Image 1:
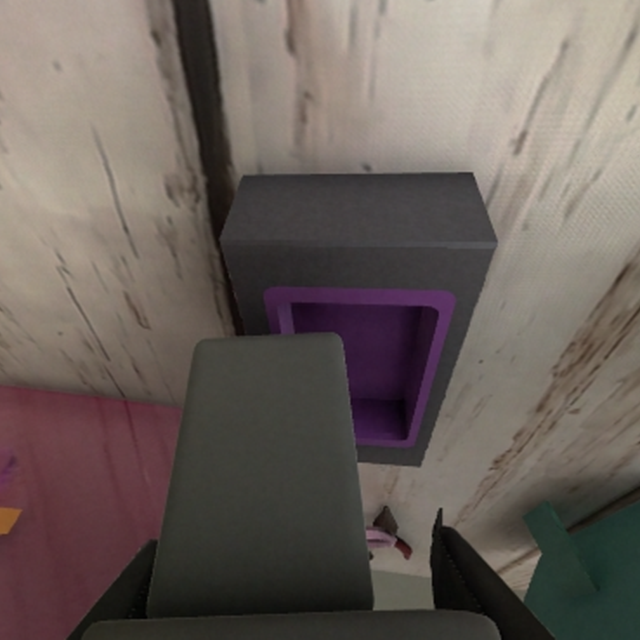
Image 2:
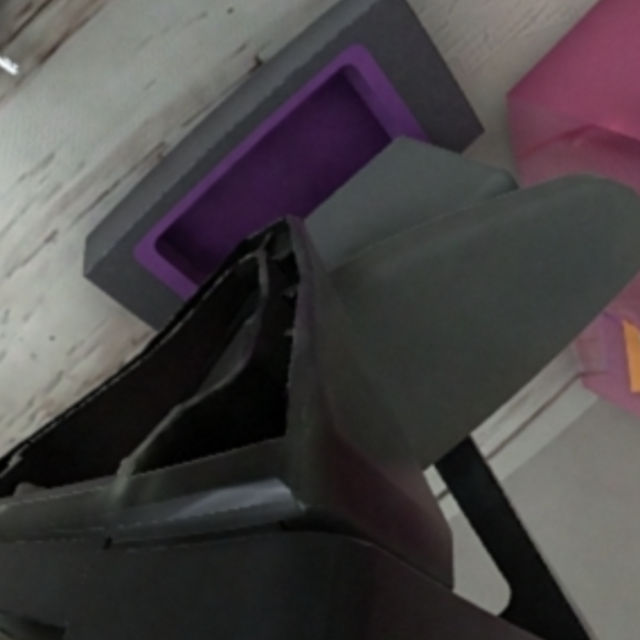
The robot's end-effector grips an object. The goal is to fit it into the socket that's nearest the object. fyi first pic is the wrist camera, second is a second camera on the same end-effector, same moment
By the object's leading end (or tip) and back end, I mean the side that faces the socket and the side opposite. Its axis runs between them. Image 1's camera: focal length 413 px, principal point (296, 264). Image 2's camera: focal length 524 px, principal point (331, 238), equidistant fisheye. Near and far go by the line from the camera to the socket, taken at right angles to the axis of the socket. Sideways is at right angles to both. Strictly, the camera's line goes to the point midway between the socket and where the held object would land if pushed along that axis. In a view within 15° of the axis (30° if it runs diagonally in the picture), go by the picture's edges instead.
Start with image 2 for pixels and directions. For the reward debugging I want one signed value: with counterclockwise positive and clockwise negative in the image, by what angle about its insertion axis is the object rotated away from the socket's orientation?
-2°
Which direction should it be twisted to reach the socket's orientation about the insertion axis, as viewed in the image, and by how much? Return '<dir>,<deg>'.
counterclockwise,2
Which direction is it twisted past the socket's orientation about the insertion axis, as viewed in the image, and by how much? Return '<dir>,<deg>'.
clockwise,2
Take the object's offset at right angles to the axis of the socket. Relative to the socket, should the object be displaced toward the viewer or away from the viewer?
Toward the viewer
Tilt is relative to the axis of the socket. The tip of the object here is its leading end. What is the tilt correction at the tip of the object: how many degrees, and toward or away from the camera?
7° toward the camera
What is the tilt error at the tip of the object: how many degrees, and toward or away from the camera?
7° away from the camera
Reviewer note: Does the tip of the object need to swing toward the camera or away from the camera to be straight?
The tip needs to swing 7° toward the camera.
